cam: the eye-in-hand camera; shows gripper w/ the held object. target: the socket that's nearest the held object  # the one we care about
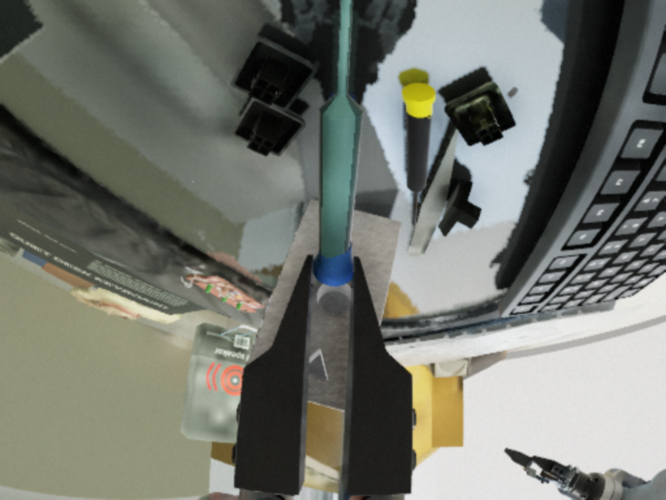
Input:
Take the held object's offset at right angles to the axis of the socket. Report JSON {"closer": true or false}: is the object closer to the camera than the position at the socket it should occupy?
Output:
{"closer": false}
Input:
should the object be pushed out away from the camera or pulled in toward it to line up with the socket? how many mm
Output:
pulled in toward the camera, 0.9 mm
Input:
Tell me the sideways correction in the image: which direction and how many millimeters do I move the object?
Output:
Right, 1.3 mm
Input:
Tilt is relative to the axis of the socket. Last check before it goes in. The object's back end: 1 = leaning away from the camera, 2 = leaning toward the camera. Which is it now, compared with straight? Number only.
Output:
1
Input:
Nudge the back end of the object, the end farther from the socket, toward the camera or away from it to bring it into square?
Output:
Toward the camera
